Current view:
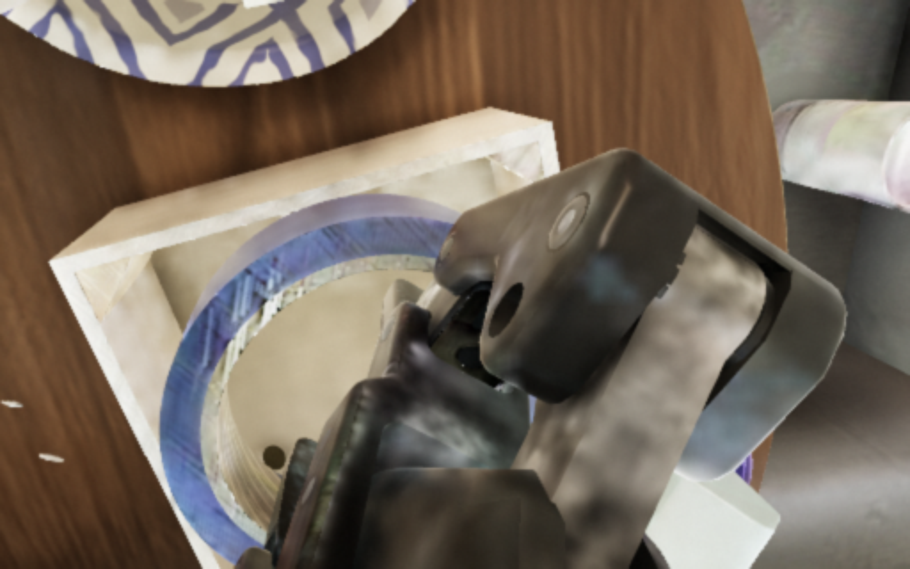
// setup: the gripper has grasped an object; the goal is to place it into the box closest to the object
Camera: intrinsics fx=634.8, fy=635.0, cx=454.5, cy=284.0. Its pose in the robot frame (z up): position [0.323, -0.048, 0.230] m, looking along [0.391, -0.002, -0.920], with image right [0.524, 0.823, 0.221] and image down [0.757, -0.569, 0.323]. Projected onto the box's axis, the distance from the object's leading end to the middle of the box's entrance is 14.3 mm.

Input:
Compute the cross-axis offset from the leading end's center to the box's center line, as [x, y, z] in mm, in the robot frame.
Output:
[13.8, -6.7, 0.0]
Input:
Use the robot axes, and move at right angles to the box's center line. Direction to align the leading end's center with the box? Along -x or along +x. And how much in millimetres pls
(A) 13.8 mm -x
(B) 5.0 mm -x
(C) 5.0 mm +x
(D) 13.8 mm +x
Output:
D
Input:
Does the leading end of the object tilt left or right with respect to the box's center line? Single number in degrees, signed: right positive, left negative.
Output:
-1
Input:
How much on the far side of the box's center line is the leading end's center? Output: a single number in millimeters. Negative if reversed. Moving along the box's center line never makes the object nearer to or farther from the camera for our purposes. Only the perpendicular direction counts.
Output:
-15.3
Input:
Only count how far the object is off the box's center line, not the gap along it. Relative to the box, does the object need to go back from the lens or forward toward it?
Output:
Back from the lens, 15.3 mm.
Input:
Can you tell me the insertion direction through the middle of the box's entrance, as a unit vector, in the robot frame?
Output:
[0.00, 0.00, -1.00]
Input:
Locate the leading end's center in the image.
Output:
[378, 377]
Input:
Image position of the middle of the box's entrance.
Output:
[380, 401]
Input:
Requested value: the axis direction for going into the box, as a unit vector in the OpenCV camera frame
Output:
[-0.22, -0.32, 0.92]
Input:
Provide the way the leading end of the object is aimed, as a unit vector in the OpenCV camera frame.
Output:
[-0.24, -0.32, 0.92]
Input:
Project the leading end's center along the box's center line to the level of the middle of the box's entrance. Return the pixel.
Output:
[372, 354]
